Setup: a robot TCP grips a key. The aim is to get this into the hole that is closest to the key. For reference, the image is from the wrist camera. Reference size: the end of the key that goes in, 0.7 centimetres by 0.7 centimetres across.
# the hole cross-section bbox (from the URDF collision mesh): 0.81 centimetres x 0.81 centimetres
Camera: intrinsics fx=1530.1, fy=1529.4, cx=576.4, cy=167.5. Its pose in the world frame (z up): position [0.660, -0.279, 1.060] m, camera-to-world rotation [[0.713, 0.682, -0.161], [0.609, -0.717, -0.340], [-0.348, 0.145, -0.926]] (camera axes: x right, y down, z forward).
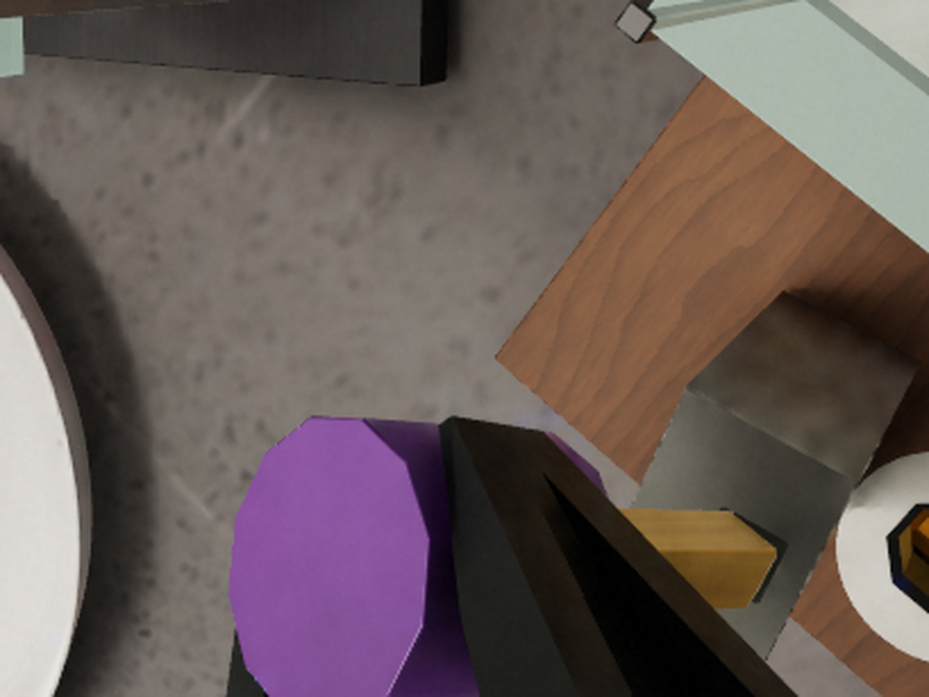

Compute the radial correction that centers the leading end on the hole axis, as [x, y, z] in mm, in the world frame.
[-0.4, -4.7, 0.0]
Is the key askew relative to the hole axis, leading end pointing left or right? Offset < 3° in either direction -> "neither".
right
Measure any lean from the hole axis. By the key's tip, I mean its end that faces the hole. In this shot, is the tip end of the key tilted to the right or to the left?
It's tilted to the right.
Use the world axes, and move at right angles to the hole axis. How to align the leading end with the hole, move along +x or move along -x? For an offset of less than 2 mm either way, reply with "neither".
neither
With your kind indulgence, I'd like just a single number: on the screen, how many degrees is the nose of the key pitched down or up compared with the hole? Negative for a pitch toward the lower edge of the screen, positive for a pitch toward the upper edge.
-17°
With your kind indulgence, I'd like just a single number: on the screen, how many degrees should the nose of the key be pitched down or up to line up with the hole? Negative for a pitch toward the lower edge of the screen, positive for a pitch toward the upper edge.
+17°
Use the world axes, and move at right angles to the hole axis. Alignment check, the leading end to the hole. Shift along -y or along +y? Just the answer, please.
-y
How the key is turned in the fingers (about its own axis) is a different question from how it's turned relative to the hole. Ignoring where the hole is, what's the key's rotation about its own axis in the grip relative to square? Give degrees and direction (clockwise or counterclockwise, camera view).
30° counterclockwise
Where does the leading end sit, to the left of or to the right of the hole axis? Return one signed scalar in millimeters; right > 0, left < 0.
3.3
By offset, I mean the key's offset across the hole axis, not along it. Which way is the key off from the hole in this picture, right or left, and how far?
Right, 3.3 mm
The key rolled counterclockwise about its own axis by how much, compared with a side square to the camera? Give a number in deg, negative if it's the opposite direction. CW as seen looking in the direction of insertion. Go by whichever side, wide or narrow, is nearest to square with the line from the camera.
-36
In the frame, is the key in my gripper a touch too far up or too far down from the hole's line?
up
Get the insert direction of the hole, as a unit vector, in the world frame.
[0.00, 0.00, -1.00]
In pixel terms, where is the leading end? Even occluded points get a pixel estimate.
[753, 558]
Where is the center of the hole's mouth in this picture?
[740, 555]
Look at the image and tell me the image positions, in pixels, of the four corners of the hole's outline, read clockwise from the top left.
[721, 505], [789, 543], [758, 605], [691, 566]
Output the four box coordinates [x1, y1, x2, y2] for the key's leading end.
[721, 518, 786, 599]
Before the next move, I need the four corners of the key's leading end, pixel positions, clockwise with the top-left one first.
[745, 518], [786, 551], [760, 599], [721, 566]
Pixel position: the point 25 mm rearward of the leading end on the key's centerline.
[596, 561]
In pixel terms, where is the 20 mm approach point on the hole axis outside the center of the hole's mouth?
[687, 634]
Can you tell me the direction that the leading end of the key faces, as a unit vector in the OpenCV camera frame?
[0.64, 0.18, 0.74]
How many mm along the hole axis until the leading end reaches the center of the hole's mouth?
8.0 mm
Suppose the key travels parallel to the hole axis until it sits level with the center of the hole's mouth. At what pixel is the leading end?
[771, 530]
